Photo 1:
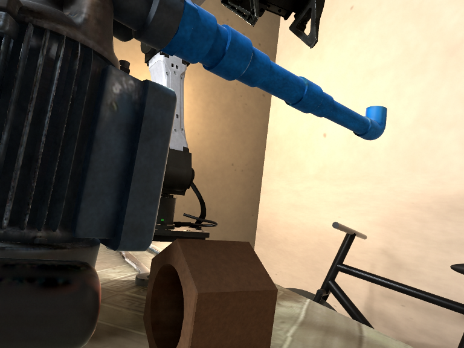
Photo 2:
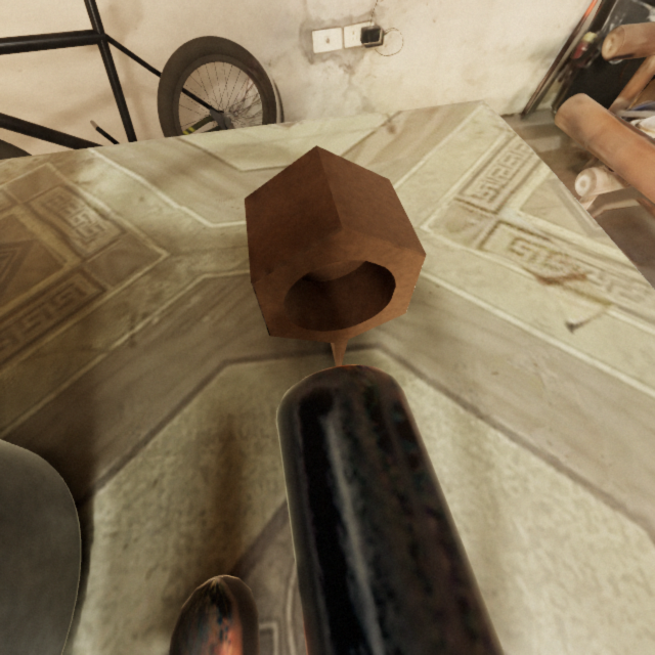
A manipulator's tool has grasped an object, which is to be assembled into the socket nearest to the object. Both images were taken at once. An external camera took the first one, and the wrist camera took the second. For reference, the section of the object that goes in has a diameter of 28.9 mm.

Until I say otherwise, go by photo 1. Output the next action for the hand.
Shift the object 2 mm toward the bottom of the picture and 6 mm to the near side. Then slide it straight in.

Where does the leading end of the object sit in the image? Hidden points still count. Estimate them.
(94, 304)

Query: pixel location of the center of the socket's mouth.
(165, 307)

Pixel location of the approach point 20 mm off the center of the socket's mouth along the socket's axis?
(108, 311)

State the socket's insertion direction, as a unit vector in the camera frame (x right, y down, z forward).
[0.85, 0.13, 0.51]

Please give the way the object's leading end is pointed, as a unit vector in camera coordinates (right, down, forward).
[0.83, 0.17, 0.53]

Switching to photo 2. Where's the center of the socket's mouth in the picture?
(340, 300)

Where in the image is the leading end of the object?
(334, 383)

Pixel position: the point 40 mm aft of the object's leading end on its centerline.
(387, 608)

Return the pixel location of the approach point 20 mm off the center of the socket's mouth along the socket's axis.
(357, 366)

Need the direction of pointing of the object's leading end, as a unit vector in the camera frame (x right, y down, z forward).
[-0.20, -0.81, 0.55]

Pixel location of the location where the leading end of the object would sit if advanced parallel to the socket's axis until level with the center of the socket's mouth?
(317, 304)

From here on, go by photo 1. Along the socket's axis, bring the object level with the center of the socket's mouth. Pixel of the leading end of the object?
(159, 301)
